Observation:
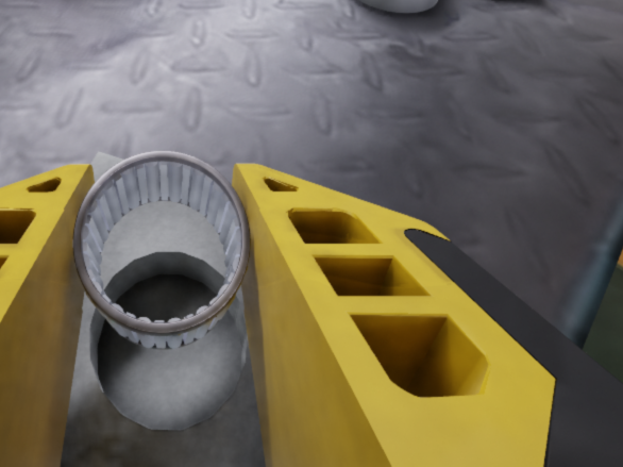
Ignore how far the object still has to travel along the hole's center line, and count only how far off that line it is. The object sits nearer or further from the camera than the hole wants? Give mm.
Further, 7.5 mm.
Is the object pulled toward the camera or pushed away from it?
pushed
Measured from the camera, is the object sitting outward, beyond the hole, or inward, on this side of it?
Outward
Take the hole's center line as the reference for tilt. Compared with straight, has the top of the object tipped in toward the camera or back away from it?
It has tipped 10 degrees in toward the camera.
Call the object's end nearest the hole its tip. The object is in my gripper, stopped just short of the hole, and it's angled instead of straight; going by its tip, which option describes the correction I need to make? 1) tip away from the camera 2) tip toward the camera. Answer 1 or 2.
2
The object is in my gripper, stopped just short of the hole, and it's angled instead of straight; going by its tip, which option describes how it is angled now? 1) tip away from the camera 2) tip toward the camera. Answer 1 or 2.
1
